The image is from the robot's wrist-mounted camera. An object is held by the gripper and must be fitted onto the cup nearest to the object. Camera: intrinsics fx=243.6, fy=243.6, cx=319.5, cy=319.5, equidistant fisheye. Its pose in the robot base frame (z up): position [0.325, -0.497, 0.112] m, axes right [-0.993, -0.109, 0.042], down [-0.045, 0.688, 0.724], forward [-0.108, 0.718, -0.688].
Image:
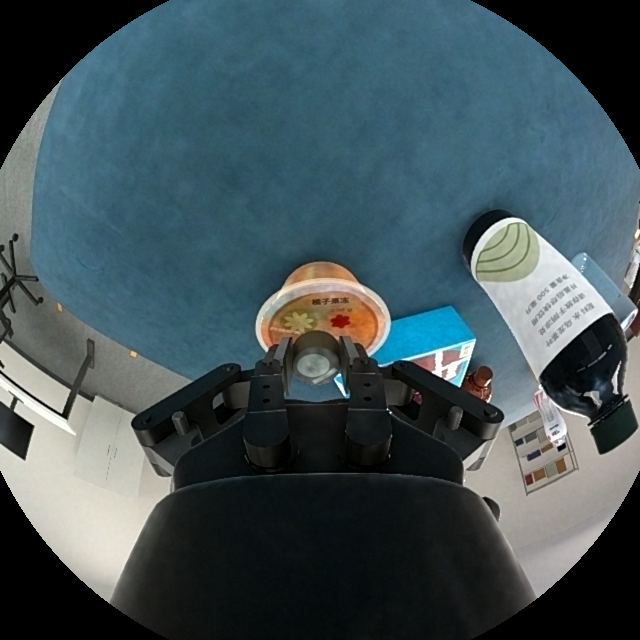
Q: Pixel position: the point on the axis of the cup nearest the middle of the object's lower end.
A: (323, 350)
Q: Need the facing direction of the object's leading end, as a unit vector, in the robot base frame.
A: [-0.05, 0.31, -0.95]
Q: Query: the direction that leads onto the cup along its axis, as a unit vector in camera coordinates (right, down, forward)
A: [-0.04, -0.72, 0.69]
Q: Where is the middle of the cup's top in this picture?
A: (322, 336)
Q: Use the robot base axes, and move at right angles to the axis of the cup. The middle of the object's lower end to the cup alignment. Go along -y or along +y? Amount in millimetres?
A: 0 mm
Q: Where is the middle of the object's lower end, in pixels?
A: (316, 350)
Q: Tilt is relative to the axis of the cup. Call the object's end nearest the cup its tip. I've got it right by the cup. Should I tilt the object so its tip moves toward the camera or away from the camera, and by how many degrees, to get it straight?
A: Tip toward the camera, 18°
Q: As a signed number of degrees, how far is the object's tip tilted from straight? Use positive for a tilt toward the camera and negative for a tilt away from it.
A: -18°
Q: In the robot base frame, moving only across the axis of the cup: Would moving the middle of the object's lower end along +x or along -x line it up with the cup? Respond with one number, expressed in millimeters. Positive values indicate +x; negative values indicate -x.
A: -5
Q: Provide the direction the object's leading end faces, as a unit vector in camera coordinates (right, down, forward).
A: [-0.03, -0.48, 0.88]
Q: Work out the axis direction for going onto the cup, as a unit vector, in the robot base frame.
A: [0.00, 0.00, -1.00]
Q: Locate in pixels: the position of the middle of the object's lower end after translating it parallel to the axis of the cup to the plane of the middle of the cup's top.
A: (315, 336)
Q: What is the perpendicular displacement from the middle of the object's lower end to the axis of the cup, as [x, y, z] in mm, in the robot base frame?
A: [-4.6, -0.3, 0.0]
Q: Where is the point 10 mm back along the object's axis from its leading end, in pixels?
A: (316, 359)
